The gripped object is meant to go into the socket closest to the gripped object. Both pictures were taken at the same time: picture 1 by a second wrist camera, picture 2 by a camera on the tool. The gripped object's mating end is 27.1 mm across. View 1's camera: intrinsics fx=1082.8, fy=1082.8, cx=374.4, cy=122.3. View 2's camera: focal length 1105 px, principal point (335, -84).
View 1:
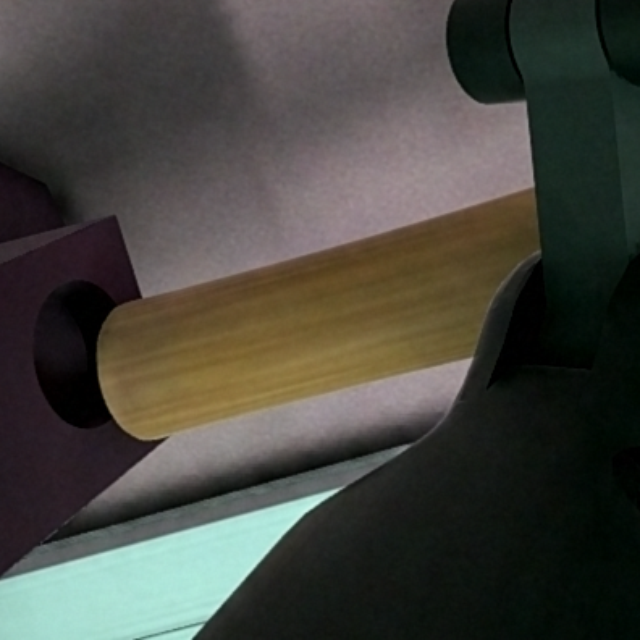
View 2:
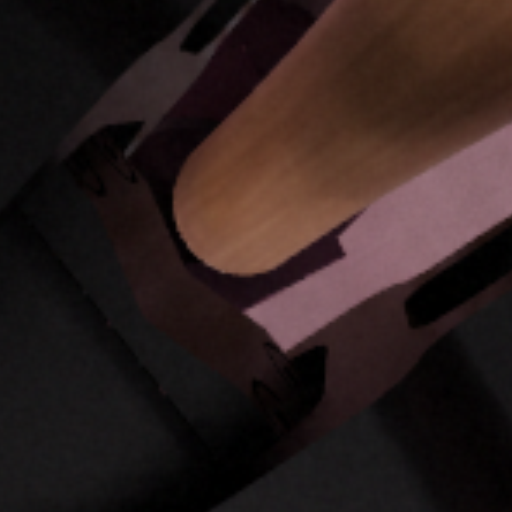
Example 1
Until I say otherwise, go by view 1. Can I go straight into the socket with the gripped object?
Not yet. Tilt the gripped object's tail end 4° down in the image and 6° closer to the camera, pivoting on its leading end. Shift the gripped object 5.4 mm up in the image and 8.0 mm closer to the camera. Then guide it straight in.
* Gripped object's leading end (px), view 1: (132, 372)
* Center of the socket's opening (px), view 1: (85, 353)
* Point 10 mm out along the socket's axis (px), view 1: (126, 344)
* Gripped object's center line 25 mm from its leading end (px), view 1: (244, 342)
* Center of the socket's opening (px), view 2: (190, 187)
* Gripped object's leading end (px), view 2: (239, 204)
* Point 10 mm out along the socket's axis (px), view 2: (199, 179)
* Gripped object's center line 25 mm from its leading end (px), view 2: (280, 171)
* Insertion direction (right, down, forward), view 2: [-0.27, 0.38, 0.88]
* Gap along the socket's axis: 4.3 mm
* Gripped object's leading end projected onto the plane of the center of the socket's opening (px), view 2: (235, 207)
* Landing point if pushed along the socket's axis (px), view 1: (115, 375)
